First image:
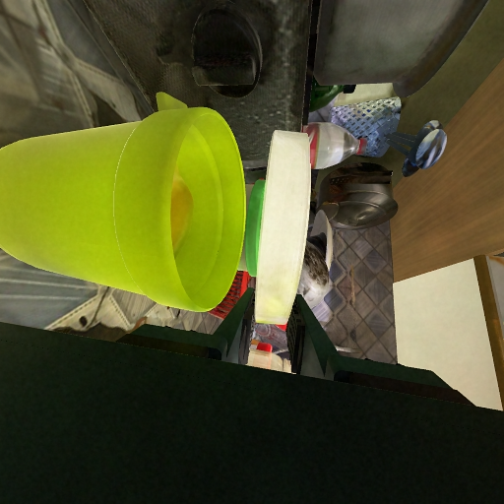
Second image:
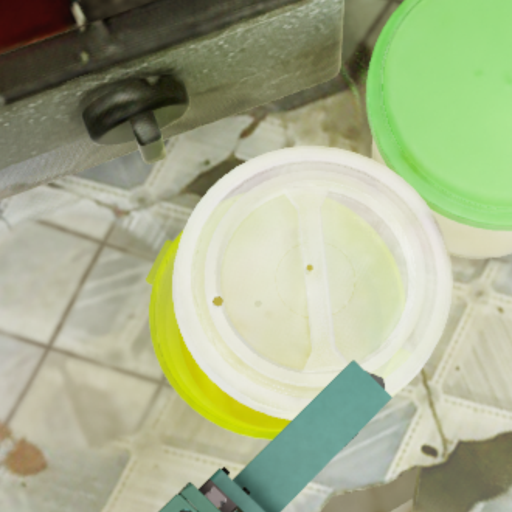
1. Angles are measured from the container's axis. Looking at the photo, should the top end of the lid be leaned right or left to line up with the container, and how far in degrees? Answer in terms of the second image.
Left, 5°
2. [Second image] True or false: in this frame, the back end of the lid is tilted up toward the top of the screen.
True
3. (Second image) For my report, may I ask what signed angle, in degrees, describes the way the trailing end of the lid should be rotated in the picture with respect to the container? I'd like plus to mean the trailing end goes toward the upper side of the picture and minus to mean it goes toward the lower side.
-4°
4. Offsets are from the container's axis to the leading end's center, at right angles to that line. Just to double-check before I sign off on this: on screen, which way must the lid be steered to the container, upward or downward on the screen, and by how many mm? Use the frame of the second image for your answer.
Downward, 8 mm
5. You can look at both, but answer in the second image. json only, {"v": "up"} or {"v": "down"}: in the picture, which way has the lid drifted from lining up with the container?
{"v": "up"}
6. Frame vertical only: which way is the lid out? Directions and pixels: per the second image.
Toward the top
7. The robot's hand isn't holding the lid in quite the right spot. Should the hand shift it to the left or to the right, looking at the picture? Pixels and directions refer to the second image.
It should shift it to the left.
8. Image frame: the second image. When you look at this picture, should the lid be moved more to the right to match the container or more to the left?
left
